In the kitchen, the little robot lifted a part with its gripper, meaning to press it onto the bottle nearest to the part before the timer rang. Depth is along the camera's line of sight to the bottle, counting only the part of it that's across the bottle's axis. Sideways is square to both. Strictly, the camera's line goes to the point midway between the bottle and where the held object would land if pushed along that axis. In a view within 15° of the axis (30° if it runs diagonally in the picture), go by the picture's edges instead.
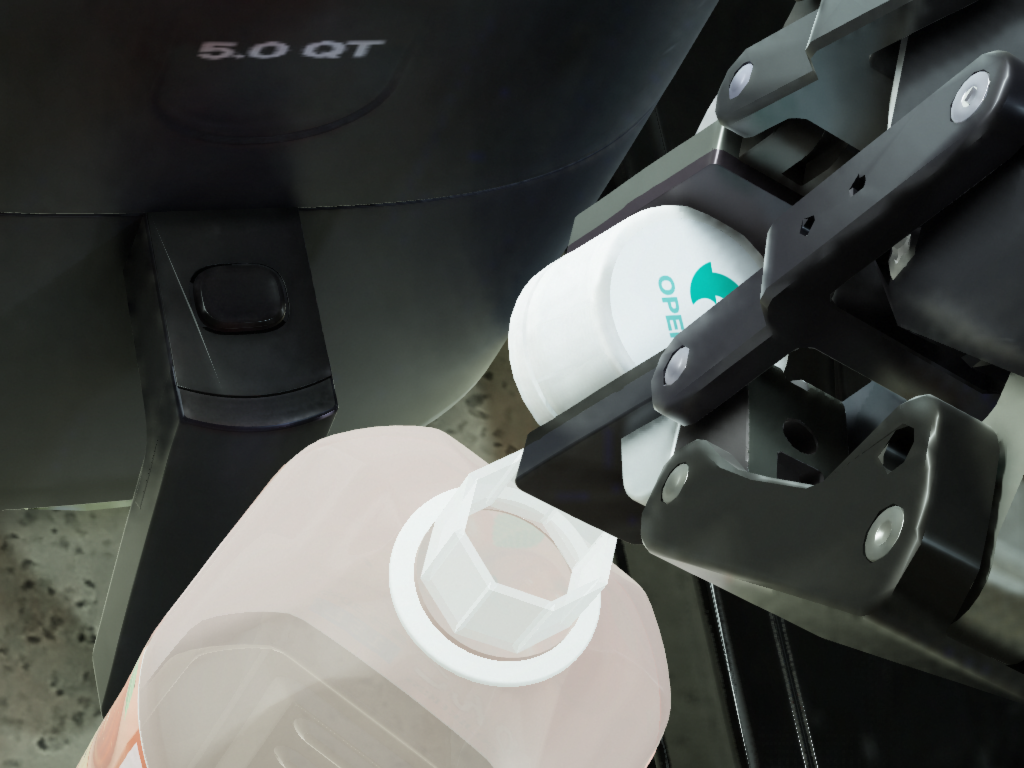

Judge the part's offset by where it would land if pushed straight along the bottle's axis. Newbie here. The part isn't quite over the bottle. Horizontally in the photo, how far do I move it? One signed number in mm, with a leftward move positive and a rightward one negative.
-6.7 mm
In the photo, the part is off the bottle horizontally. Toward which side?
The left side
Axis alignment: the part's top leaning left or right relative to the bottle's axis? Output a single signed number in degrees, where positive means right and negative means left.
12
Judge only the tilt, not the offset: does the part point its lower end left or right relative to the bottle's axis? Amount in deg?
Left, 12 degrees
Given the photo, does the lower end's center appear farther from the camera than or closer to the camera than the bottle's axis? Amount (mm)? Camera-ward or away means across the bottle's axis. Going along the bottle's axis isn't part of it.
Farther, 7.1 mm
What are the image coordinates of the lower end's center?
[607, 362]
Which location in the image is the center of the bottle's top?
[537, 528]
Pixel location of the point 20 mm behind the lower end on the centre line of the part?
[689, 309]
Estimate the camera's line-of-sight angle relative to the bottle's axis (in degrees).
30 degrees
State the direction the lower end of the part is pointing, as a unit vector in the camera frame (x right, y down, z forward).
[-0.50, 0.33, 0.80]
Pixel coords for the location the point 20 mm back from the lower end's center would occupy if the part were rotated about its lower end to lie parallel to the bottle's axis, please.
[660, 294]
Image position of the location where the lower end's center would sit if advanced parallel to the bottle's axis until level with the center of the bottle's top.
[527, 466]
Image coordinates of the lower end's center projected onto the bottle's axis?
[619, 429]
